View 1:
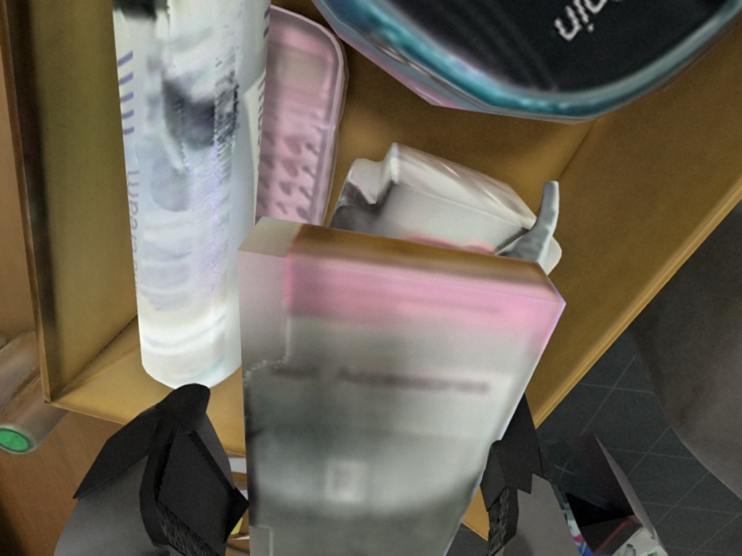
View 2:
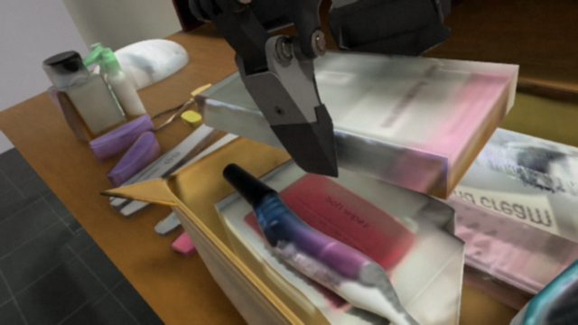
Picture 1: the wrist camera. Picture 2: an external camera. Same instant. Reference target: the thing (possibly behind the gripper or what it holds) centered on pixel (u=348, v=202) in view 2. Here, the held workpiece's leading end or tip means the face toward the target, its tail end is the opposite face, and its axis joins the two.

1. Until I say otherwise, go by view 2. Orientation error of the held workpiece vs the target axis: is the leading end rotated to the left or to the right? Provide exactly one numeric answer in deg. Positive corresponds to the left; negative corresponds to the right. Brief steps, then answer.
Leading end at (340, 116)
10 mm back along its center line: (337, 99)
If it were straight, that would be at (337, 99)
The difference has a component of 0.1 px to the left
At about 2.03 px/mm, that's 0.1 / 2.03 = 0.0 mm
Its tail end leans asin(0.0 / 10) = 0° that way
Answer: 0

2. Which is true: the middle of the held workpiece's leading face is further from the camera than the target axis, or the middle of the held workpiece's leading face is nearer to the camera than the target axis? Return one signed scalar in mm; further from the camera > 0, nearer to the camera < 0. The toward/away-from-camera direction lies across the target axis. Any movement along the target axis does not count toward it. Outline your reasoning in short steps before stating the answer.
View 2: leading end at (340, 116), target at (348, 202)
View 1: leading end at (365, 422), target at (372, 321)
Let g be the gap along the axis, d the offset away from view 2's camera, and s the offset to the right in view 2
s ≈ 3.0 mm
In view 2 it looks 44.1 mm out along the axis: 0.74 g + 0.68 d - 0.01 s = 44.1
In view 1 it looks 0.5 mm across the axis (right is positive): -0.83 d - 0.56 s = 0.5
Solving: g = 62.0 mm, d = -2.6 mm
Answer: -2.6

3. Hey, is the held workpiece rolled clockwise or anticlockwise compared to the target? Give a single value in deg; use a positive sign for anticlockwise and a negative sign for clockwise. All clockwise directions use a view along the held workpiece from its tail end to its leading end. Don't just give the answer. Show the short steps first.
Across its leading end, its midline runs from (247, 96) to (485, 146)
Matched to the target, that would run from (266, 85) to (465, 168)
So it's rolled about 13° anticlockwise
Answer: 13

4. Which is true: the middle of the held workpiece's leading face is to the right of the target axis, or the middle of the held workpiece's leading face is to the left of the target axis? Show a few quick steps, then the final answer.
Leading end at (340, 116), target at (348, 202)
Gap along the axis ≈ 62.4 mm
Pushed straight on, it lands at (353, 204)
Its miss has a component of 4.9 px to the right
Scale that way ≈ 1.66 px/mm
Offset = 4.9 / 1.66 = 3.0 mm
Answer: Right

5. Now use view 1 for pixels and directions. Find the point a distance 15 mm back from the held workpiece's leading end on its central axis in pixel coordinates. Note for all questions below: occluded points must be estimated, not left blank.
(362, 461)

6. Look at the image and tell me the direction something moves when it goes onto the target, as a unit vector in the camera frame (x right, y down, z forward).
[0.05, -0.50, 0.86]

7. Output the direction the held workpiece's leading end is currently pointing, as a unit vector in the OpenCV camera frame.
[0.04, -0.51, 0.86]

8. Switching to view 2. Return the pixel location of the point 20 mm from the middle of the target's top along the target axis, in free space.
(344, 177)

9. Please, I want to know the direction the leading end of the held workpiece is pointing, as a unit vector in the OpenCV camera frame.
[0.21, 0.79, 0.58]

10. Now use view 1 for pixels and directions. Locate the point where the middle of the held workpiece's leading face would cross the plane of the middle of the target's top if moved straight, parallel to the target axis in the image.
(373, 315)
